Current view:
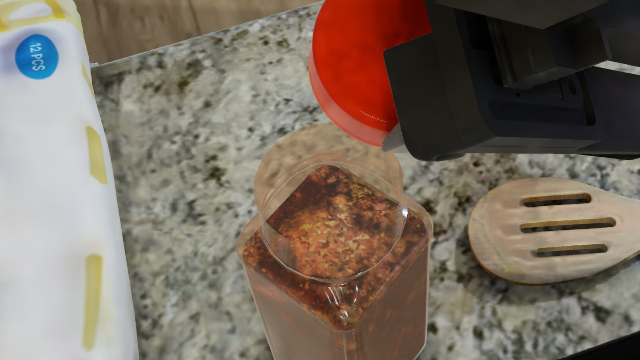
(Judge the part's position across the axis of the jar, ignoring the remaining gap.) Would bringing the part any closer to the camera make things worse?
No
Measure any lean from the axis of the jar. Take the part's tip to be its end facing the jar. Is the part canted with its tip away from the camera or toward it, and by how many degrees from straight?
Tip away from the camera, 23°
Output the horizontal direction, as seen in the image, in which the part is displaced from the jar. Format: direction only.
right
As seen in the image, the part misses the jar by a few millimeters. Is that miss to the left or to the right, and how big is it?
To the right, 24.6 mm
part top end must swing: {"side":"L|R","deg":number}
{"side":"L","deg":6}
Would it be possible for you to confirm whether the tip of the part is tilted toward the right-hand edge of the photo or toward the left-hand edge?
It is tilted toward the left-hand edge.
